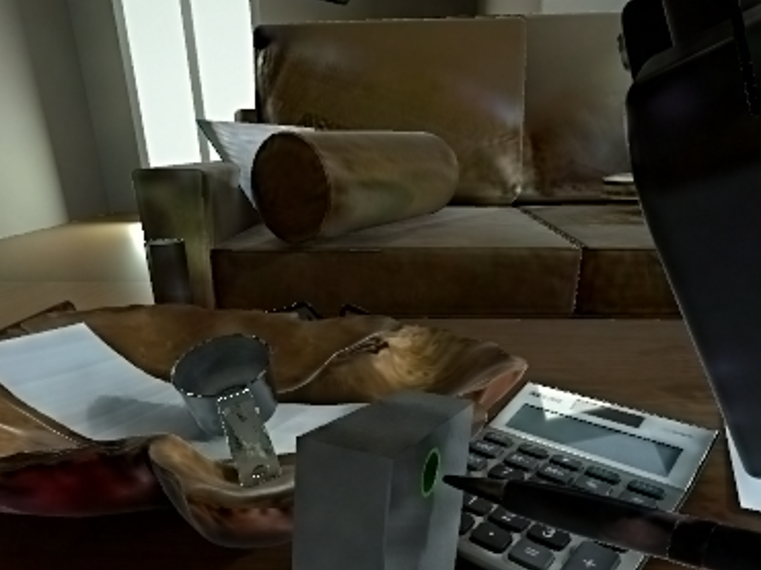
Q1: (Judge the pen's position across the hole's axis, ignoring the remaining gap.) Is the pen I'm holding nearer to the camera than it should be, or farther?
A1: It's farther than it should be.
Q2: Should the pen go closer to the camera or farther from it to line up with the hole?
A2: Closer
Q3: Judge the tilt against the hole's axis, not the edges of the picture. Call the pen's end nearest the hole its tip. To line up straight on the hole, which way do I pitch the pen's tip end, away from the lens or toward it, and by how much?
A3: Toward the lens, 5°
